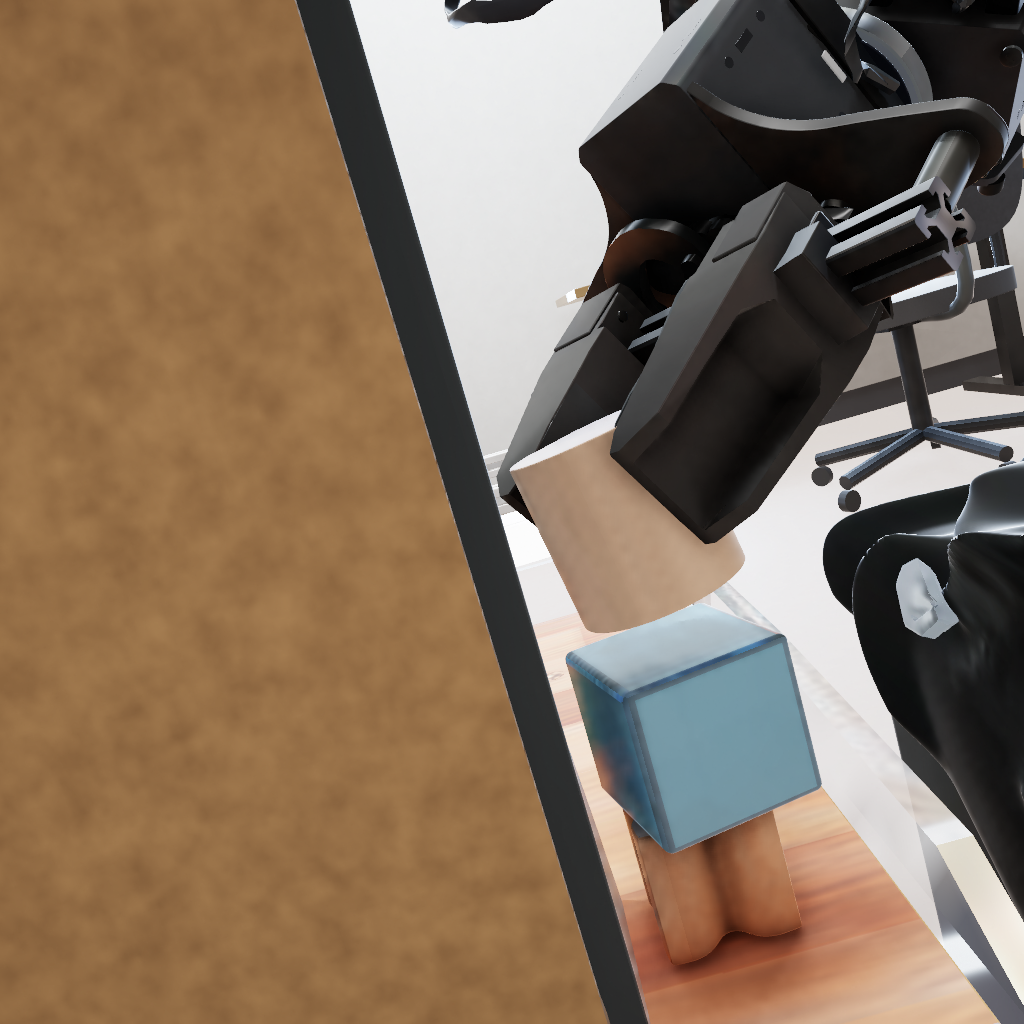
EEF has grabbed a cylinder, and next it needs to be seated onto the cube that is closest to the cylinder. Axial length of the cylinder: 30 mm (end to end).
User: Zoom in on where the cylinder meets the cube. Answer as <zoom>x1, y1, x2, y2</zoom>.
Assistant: <zoom>430, 310, 860, 740</zoom>
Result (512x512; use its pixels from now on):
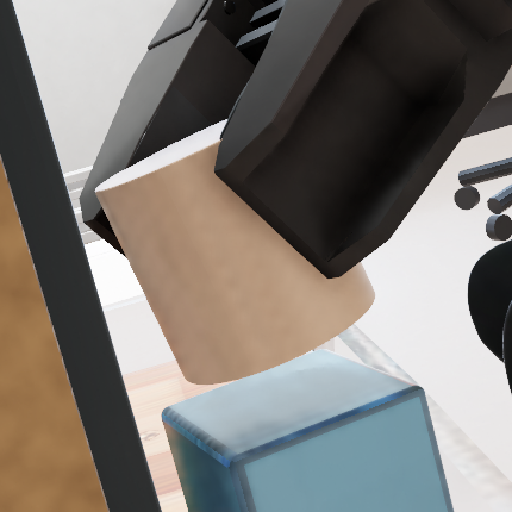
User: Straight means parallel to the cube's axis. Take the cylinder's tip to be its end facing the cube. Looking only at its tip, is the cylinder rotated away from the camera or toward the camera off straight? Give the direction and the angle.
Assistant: Toward the camera, 1.5°
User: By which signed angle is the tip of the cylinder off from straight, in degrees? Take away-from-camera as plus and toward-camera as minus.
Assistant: -1.5°
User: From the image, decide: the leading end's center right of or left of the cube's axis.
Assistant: Right
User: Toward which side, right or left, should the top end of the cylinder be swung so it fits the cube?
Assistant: right
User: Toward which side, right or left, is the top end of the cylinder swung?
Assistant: left
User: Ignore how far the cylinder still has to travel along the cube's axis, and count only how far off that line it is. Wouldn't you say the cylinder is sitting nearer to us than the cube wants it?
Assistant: Yes
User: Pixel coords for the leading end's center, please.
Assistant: (278, 334)
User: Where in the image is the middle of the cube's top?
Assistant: (283, 396)
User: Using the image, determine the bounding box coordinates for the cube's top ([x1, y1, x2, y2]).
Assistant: [155, 344, 427, 461]
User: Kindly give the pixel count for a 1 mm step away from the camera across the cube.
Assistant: 2.3
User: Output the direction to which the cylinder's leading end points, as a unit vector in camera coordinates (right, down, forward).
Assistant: [0.43, 0.89, 0.12]
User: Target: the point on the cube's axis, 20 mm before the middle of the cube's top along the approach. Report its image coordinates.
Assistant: (248, 267)
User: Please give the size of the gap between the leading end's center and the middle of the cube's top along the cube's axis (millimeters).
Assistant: 10.3 mm
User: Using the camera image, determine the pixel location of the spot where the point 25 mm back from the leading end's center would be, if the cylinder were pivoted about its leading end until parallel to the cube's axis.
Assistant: (233, 165)
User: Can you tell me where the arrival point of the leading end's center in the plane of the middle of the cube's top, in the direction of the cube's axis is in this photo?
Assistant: (296, 402)
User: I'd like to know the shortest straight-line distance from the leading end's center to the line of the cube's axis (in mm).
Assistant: 4.1 mm
